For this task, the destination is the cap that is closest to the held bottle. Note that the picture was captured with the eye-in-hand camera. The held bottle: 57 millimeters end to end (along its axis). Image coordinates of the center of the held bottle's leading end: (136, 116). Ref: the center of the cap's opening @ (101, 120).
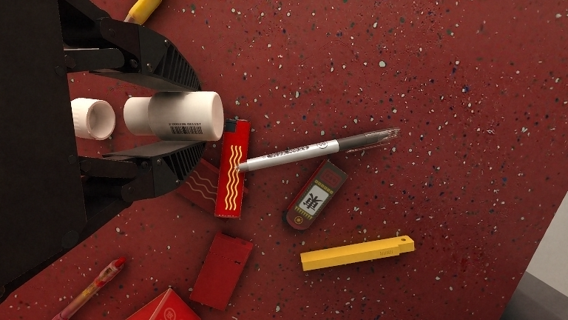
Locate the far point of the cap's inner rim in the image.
(114, 121)
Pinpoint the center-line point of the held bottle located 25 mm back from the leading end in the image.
(172, 116)
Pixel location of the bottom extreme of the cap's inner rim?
(100, 137)
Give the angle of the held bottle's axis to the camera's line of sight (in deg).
59
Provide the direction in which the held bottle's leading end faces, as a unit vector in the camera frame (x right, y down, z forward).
[-1.00, 0.00, -0.01]
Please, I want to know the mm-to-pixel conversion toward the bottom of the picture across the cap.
1.3
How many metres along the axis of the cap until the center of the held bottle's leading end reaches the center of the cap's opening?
0.0347 m
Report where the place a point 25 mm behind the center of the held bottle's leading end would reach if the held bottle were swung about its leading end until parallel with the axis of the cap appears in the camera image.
(172, 121)
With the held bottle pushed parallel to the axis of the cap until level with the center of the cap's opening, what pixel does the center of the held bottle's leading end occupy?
(85, 110)
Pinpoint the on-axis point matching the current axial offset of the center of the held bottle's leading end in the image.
(148, 126)
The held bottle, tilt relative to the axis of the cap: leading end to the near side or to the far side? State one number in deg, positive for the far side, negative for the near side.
1
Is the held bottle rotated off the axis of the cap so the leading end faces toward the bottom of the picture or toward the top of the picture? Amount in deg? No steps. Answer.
7° down
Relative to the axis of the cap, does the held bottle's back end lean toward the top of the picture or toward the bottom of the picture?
up
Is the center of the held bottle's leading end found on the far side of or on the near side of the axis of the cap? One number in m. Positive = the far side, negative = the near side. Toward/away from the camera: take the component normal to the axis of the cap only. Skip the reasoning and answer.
-0.0161
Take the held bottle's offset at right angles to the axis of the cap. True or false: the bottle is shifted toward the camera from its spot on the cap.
True
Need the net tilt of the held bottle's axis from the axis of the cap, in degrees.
7
